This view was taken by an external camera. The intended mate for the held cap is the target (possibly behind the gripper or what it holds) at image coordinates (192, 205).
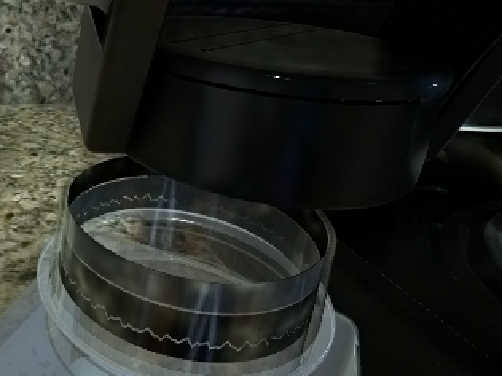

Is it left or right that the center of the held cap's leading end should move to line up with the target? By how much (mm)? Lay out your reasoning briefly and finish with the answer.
Lower end at [249, 141], target at [192, 205]
Gap along the axis ≈ 9.9 mm
Pushed straight on, it lands at [239, 187]
Its miss has a component of 42.8 px right
Scale that way ≈ 5.49 px/mm
Offset = 42.8 / 5.49 = 7.8 mm
=> Left, 7.8 mm

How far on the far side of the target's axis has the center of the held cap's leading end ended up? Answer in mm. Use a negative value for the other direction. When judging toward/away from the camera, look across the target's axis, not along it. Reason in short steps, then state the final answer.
Lower end at [249, 141], target at [192, 205]
Gap along the axis ≈ 9.9 mm
Pushed straight on, it lands at [239, 187]
Its miss has a component of 26.5 px away from the camera
Scale that way ≈ 2.32 px/mm
Offset = 26.5 / 2.32 = 11.4 mm
=> 11.4

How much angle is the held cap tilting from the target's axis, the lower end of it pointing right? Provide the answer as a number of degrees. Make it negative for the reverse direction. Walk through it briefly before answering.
Lower end at [249, 141]
10 mm back along its center line: [260, 90]
If it were straight, that would be at [260, 90]
The difference has a component of 0.0 px left
At about 5.79 px/mm, that's 0.0 / 5.79 = 0.0 mm
Its upper end leans asin(0.0 / 10) = 0° that way
=> 0

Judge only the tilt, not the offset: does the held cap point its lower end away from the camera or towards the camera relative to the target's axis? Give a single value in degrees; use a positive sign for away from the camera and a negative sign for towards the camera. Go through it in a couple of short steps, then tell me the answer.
Lower end at [249, 141]
10 mm back along its center line: [260, 90]
If it were straight, that would be at [260, 90]
The difference has a component of 0.4 px away from the camera
At about 1.45 px/mm, that's 0.4 / 1.45 = 0.3 mm
Its upper end leans asin(0.3 / 10) = 2° that way, so its lower end points towards the camera
=> -2
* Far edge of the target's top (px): [206, 155]
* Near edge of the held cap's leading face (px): [244, 202]
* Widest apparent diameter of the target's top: 282 px
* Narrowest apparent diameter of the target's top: 129 px
